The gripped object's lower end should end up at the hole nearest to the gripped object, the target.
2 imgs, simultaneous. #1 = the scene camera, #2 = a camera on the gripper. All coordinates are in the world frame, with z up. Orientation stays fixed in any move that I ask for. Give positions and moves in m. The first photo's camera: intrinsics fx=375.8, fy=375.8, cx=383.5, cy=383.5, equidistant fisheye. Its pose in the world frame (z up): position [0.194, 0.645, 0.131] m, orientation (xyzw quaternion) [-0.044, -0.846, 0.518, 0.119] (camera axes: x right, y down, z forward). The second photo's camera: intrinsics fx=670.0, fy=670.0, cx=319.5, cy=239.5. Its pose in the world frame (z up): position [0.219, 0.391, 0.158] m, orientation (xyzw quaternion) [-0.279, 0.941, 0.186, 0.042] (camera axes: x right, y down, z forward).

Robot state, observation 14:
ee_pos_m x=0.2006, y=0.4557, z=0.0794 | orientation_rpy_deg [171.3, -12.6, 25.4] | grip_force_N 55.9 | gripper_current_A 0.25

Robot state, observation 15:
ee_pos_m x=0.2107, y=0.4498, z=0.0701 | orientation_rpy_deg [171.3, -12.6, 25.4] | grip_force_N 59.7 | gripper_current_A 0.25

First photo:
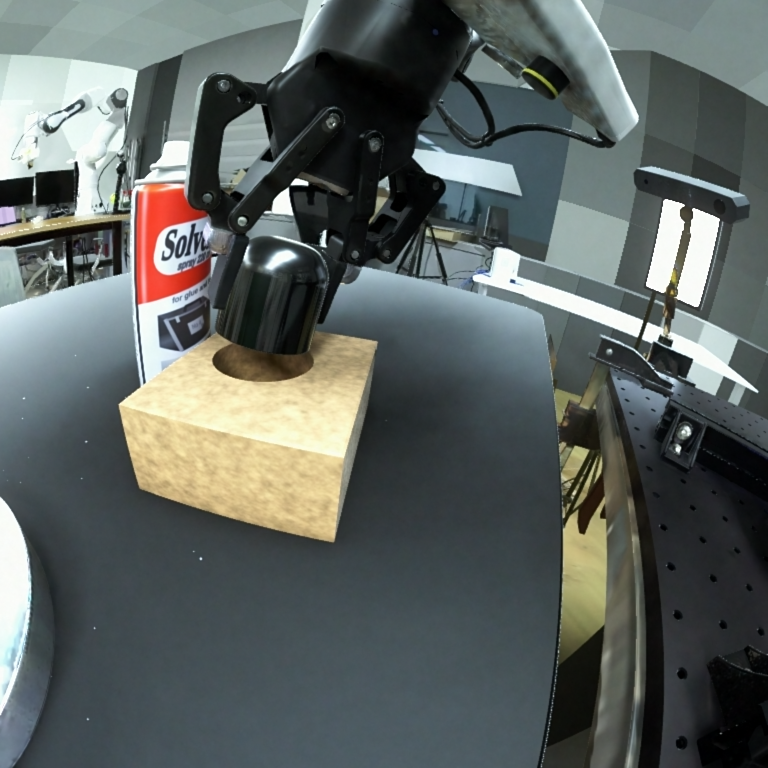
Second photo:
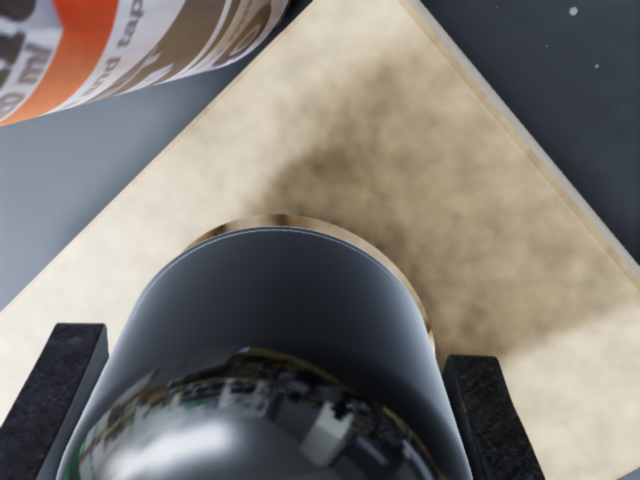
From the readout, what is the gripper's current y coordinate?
0.4498 m
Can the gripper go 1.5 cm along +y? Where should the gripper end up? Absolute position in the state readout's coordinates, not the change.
x=0.2107, y=0.4648, z=0.0701
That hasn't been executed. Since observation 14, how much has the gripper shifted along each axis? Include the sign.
x=0.0101, y=-0.0059, z=-0.0093
